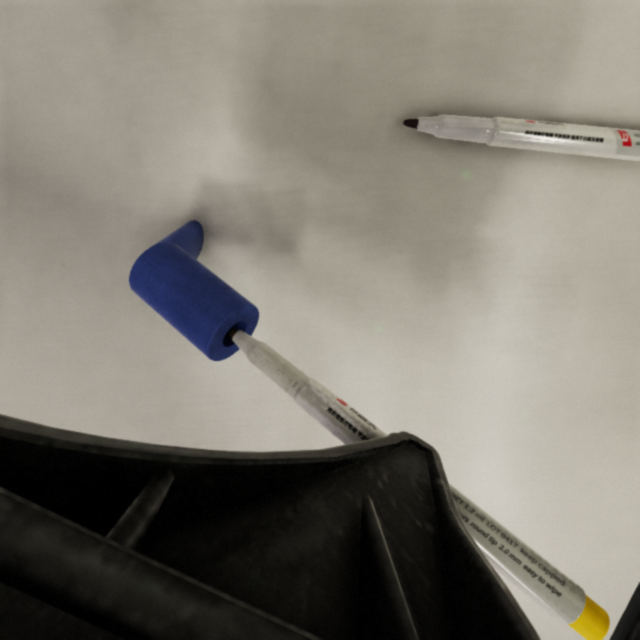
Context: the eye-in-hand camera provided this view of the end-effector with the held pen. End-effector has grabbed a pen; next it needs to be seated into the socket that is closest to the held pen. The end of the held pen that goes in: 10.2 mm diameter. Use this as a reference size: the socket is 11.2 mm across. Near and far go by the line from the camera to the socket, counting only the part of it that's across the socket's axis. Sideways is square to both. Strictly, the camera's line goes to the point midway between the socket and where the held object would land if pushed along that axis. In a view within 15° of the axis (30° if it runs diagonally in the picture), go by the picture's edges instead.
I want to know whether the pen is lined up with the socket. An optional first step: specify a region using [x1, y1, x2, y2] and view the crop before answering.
[180, 280, 330, 430]
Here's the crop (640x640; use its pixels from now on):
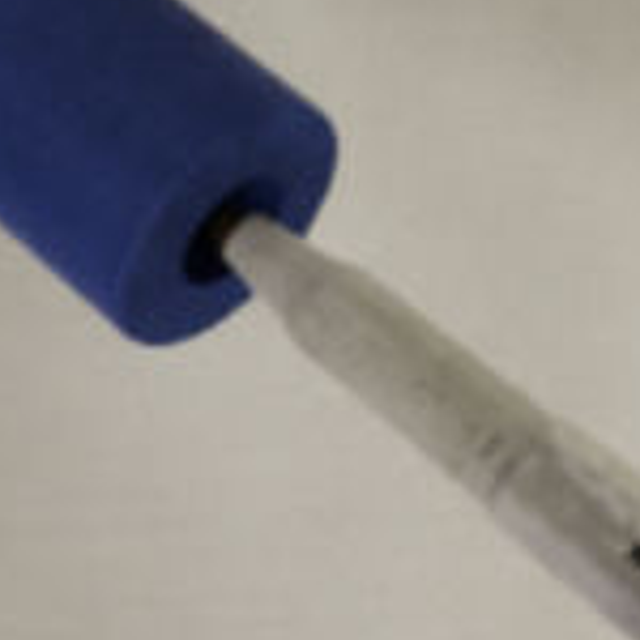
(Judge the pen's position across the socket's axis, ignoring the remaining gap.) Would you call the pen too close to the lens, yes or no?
Yes
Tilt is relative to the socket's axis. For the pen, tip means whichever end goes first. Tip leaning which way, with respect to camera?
Toward the camera.
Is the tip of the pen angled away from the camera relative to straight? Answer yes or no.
no
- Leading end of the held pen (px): (218, 217)
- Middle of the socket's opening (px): (235, 230)
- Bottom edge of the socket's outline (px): (189, 283)
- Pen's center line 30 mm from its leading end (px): (512, 454)
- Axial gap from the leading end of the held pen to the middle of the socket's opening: 1.0 mm
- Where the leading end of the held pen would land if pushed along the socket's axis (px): (210, 210)
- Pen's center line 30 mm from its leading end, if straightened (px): (503, 454)
